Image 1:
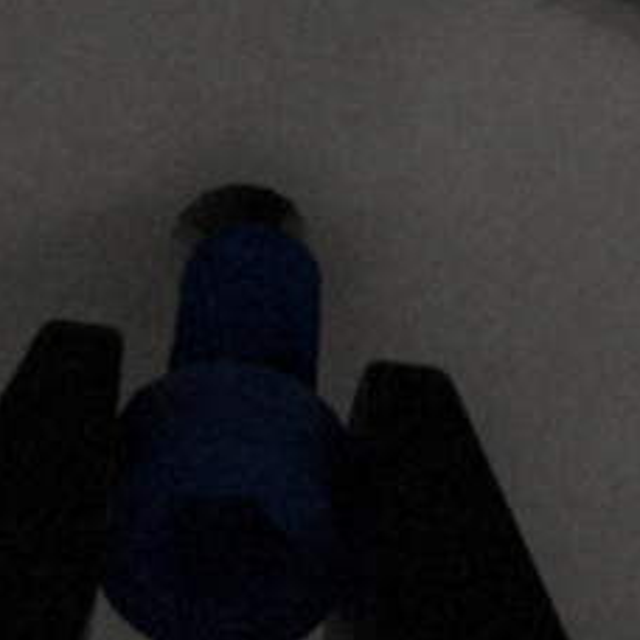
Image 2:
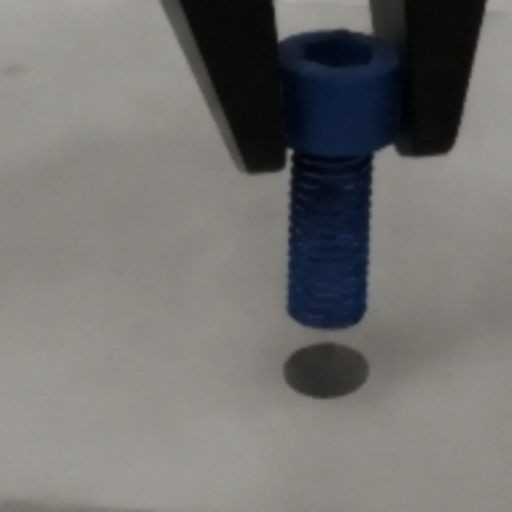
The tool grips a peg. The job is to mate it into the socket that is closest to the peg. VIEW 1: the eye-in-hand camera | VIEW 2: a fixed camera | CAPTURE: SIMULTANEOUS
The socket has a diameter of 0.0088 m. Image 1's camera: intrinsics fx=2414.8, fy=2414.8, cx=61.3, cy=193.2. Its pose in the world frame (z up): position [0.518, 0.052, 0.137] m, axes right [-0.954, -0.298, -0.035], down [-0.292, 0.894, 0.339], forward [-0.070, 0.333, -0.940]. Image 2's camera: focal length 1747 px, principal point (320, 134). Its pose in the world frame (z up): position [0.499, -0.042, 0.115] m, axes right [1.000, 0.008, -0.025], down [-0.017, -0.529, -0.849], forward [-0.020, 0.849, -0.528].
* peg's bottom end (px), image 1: (251, 280)
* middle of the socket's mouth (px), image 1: (241, 253)
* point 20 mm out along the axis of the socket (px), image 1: (254, 386)
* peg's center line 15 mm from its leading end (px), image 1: (237, 408)
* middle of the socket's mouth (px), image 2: (325, 369)
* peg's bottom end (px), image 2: (326, 312)
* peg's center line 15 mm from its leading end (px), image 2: (331, 181)
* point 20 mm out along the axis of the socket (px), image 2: (321, 213)
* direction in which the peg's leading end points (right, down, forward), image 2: [-0.03, 0.90, 0.43]
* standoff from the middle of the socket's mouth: 9 mm
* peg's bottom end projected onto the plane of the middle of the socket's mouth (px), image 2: (328, 380)
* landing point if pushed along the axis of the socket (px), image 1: (246, 226)

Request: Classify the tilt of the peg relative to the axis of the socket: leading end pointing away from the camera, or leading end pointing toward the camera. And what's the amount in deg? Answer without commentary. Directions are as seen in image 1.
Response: 5 degrees toward

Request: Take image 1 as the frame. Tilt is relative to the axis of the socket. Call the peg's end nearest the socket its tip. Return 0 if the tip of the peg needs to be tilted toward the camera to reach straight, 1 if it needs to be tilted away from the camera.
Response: 1

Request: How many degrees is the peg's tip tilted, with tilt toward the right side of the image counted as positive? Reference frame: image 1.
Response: 6°

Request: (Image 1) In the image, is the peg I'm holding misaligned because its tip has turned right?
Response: Yes

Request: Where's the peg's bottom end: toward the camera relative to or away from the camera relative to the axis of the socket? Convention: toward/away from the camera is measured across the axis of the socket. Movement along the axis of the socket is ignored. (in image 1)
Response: toward

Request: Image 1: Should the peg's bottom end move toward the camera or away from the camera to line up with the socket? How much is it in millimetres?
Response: 2 mm away
